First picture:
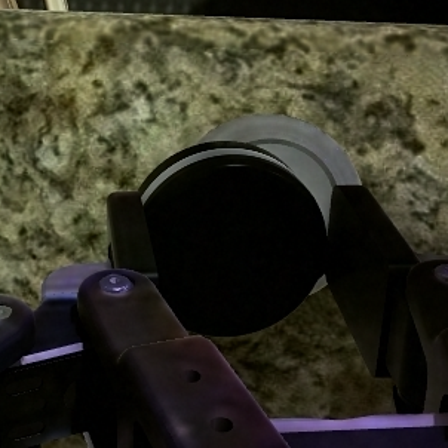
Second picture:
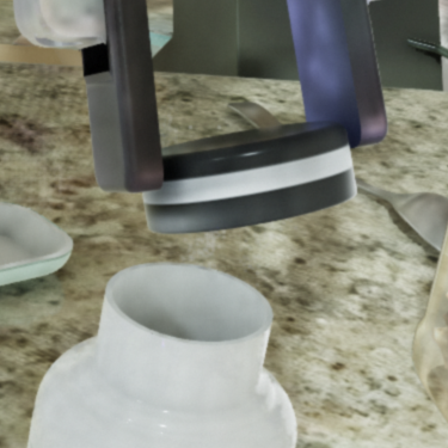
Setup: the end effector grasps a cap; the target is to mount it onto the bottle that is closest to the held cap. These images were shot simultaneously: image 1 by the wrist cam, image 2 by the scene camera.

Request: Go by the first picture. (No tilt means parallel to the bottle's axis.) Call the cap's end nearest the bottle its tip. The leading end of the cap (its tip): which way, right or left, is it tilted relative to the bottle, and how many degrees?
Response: Left, 11.3°

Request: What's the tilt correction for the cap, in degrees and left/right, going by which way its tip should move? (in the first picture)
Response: 11.3° right

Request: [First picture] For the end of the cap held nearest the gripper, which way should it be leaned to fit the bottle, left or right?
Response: left

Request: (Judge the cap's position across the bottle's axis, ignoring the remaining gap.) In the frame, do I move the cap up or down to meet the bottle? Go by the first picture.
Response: up

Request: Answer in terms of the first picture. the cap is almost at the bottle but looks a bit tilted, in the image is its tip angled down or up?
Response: its tip is angled up.

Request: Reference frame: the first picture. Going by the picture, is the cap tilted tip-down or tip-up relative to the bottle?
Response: tip-up

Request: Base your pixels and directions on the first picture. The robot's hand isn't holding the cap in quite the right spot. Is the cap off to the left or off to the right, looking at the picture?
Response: It's off to the left.

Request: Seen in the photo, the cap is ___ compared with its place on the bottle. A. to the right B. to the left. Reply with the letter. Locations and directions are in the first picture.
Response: B

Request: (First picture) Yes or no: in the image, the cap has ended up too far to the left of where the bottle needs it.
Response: Yes
